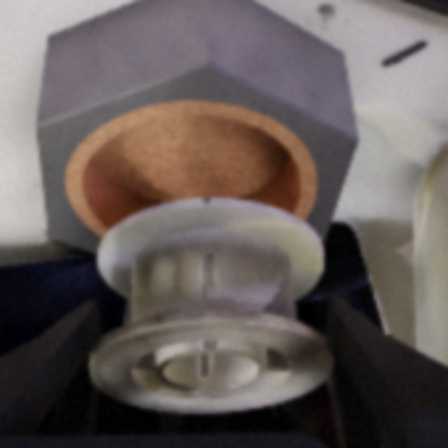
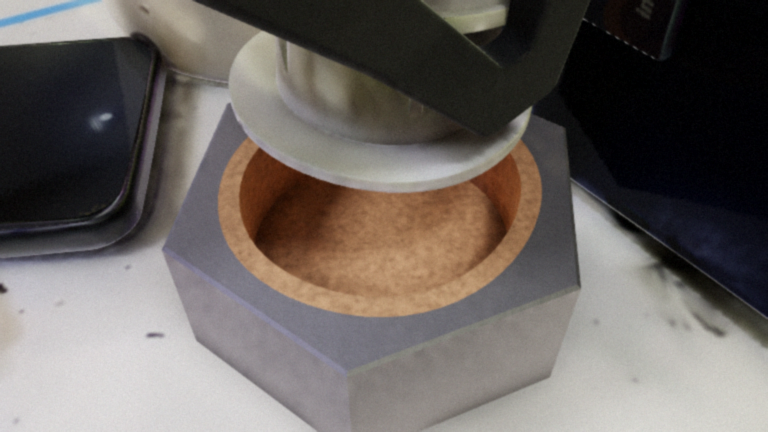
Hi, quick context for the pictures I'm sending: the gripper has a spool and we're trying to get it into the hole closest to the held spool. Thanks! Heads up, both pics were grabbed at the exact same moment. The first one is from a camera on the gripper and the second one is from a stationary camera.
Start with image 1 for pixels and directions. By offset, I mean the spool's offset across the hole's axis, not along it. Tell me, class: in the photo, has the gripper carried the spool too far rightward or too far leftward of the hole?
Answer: It has carried it too far rightward.
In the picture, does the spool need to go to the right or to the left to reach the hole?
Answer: It needs to go to the left.
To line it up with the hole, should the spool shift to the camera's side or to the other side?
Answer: the camera's side
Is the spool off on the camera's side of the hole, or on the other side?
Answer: the other side
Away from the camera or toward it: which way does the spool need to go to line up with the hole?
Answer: toward
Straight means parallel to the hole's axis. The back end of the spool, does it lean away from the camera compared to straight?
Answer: Yes
